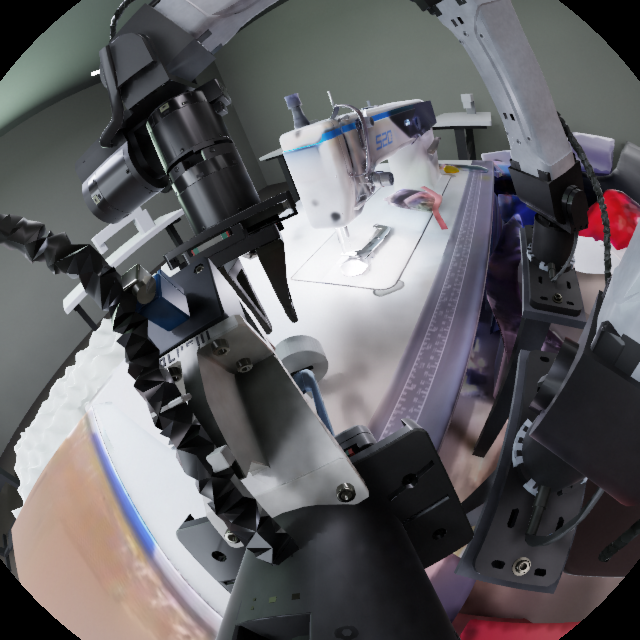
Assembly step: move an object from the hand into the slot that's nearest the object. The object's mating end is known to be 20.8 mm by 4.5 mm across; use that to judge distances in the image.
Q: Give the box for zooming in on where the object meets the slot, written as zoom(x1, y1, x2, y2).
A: zoom(240, 320, 340, 420)
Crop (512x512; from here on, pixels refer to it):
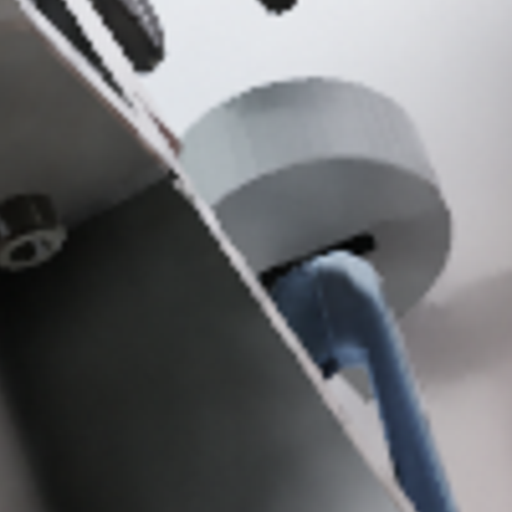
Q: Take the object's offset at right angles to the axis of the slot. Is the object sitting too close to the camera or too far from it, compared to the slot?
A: Too close
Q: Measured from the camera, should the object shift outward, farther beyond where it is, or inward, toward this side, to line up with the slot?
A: Outward
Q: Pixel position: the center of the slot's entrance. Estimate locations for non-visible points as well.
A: [315, 262]
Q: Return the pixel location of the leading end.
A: [313, 267]
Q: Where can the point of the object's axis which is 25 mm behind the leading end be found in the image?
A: [344, 382]
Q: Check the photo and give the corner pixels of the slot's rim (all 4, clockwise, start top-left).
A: [251, 275], [369, 230], [378, 249], [262, 293]
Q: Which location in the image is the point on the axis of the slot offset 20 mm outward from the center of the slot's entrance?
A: [339, 350]
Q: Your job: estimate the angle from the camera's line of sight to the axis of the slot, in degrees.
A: 49°
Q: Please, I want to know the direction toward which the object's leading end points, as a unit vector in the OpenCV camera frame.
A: [-0.24, -0.59, 0.77]
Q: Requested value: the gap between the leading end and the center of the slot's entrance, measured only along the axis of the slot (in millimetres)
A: 3.9 mm
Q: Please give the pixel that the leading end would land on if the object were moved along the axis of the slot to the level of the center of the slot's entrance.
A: [308, 251]
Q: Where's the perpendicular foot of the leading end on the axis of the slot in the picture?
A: [319, 278]
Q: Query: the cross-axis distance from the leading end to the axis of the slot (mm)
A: 3.2 mm
